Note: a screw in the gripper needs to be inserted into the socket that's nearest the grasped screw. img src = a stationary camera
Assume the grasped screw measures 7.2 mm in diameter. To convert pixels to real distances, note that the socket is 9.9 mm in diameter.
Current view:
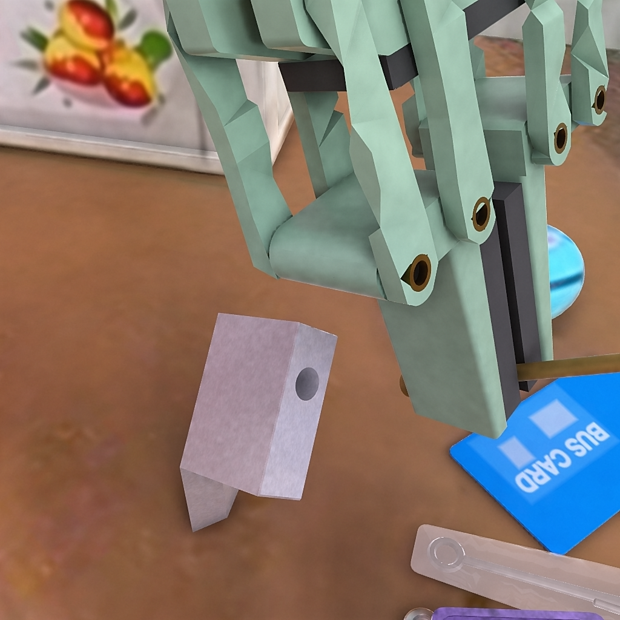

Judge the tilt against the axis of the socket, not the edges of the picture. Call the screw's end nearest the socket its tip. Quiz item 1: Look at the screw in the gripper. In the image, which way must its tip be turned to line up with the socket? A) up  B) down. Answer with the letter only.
A
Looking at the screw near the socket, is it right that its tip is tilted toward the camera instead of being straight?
No
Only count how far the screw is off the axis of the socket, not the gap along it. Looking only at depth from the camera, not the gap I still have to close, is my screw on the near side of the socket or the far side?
It's on the far side.
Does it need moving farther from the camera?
No.
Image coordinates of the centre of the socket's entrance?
[307, 384]
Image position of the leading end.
[409, 383]
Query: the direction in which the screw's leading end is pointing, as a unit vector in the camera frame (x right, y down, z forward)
[-0.59, 0.15, 0.79]
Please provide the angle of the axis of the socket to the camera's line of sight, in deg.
47
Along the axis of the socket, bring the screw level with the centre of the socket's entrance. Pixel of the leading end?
[313, 366]
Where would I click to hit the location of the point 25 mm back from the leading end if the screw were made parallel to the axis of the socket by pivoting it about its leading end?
[494, 398]
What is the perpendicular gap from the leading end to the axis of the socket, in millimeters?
5.4
